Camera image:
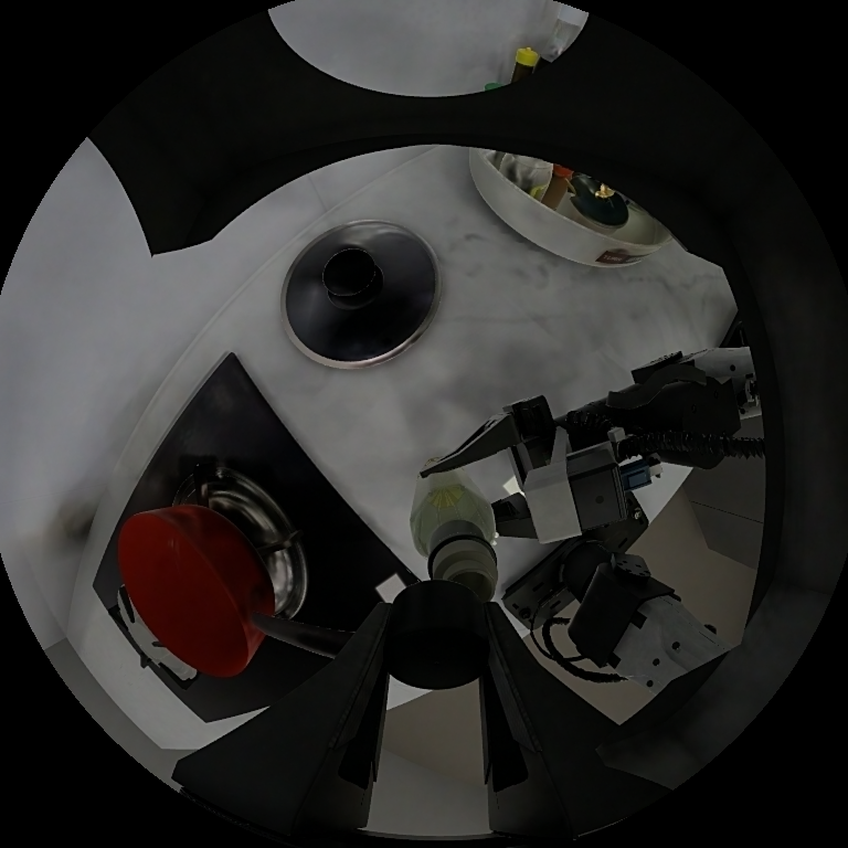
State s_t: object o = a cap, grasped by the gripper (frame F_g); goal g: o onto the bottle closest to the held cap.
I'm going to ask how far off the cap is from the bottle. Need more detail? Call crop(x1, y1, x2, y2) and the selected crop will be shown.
crop(310, 490, 510, 690)
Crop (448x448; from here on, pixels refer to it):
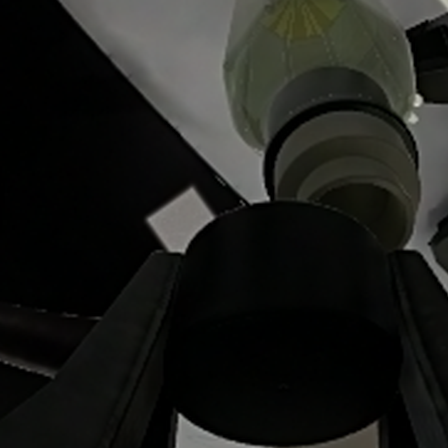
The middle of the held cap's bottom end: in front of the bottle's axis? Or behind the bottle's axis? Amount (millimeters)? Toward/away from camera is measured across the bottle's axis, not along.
2.4 mm behind
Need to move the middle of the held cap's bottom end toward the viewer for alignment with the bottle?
yes
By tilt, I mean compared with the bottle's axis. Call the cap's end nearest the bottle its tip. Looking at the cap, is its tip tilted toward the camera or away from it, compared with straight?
toward
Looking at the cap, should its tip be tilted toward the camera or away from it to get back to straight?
away
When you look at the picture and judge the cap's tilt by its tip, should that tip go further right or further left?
The tip should go further left.
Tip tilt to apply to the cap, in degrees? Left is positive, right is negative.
+1.5°
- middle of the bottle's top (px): [355, 227]
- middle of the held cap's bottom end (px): [283, 277]
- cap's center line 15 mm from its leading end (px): [283, 349]
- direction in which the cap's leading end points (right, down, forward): [0.03, -0.12, 0.99]
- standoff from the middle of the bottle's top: 7.9 mm
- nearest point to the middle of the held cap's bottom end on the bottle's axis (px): [361, 254]
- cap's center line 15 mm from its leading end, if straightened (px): [285, 340]
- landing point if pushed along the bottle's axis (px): [283, 249]
